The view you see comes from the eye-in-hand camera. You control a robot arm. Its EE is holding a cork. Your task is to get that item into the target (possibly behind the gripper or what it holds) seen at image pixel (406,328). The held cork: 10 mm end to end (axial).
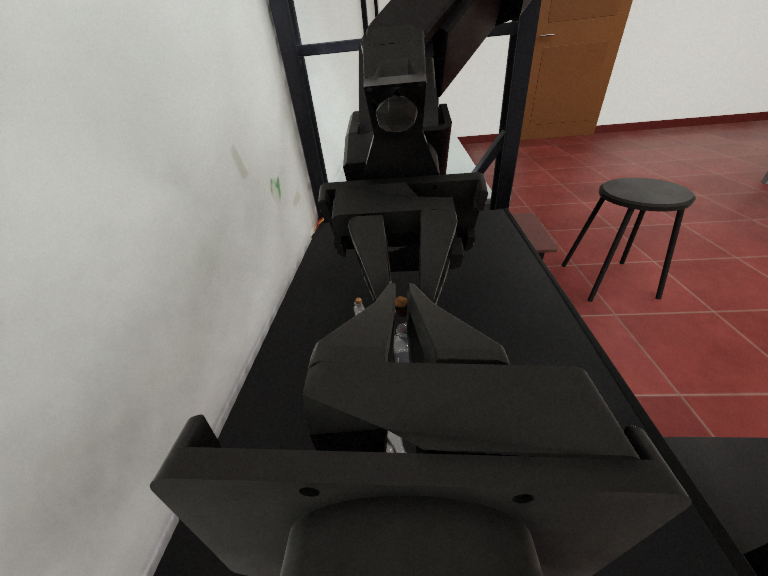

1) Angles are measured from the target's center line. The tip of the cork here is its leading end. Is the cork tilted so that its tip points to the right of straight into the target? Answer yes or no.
yes

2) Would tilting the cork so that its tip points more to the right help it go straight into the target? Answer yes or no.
no

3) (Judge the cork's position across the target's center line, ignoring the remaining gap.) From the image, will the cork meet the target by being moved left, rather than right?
No

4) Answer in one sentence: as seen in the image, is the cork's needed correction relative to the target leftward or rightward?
Its needed correction is rightward.

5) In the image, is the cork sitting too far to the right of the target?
No

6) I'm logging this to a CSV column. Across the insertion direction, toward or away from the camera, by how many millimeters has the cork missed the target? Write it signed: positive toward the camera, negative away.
-5

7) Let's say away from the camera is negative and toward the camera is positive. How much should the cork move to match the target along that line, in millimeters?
+5 mm

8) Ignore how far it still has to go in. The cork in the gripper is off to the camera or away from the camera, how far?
Away from the camera, 5 mm.

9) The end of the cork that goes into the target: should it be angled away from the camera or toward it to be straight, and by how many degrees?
Toward the camera, 9°

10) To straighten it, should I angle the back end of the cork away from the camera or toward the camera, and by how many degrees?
Away from the camera, 9 degrees

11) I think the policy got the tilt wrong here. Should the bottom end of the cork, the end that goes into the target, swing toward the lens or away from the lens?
toward
